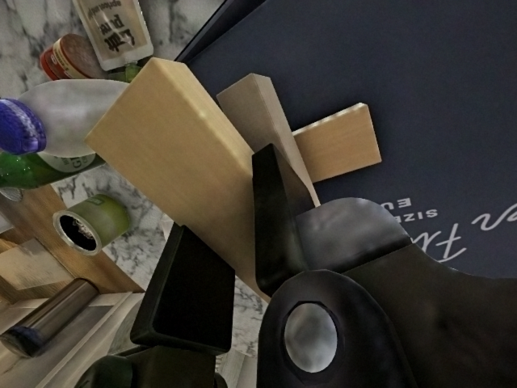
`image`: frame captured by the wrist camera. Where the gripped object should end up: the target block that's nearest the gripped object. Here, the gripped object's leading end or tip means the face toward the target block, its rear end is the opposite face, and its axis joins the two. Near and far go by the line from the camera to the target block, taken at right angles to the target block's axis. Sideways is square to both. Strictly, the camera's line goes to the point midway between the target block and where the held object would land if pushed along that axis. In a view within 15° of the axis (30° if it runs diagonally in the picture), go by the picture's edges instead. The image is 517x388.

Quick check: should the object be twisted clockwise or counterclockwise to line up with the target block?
clockwise

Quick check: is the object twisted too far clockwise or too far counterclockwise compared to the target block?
counterclockwise

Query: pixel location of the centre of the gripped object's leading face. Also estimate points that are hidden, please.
[243, 199]

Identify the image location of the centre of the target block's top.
[279, 185]

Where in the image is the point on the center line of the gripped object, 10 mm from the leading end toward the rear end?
[239, 217]

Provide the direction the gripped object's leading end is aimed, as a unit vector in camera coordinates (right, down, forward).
[0.07, -0.49, 0.87]

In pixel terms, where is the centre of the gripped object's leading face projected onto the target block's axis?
[270, 204]

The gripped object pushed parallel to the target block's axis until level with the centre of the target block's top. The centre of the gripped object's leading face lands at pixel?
[256, 182]
